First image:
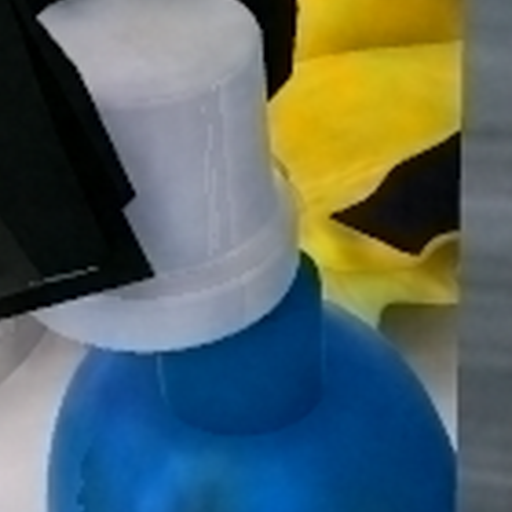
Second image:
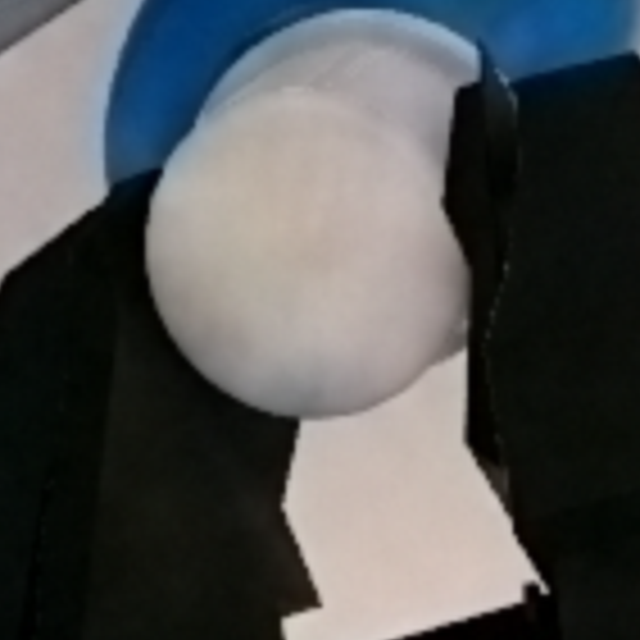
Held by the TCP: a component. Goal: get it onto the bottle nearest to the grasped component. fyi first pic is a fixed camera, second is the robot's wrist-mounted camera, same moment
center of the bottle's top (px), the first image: [233, 277]
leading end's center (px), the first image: [154, 262]
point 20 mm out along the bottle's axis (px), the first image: [217, 84]
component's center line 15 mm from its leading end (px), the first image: [142, 121]
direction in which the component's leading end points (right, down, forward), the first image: [0.14, 0.80, 0.59]
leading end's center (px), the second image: [370, 183]
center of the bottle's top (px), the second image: [297, 125]
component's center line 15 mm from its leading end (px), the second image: [329, 226]
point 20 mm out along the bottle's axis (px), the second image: [227, 190]
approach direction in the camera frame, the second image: [0.22, -0.07, 0.97]
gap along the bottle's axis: 3.4 mm
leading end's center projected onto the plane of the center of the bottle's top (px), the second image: [378, 172]
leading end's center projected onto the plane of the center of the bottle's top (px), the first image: [157, 293]
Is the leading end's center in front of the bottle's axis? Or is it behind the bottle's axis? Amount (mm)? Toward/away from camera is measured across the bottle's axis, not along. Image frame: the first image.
1.2 mm in front
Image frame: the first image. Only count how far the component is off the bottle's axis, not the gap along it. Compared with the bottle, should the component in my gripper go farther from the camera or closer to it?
It should go farther from the camera.
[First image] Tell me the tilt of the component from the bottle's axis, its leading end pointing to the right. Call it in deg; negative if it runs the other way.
-2
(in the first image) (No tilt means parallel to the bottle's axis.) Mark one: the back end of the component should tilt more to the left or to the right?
left
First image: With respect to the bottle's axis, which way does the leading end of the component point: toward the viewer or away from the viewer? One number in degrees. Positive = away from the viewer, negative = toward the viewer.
3
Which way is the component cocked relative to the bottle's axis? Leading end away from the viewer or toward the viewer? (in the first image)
away
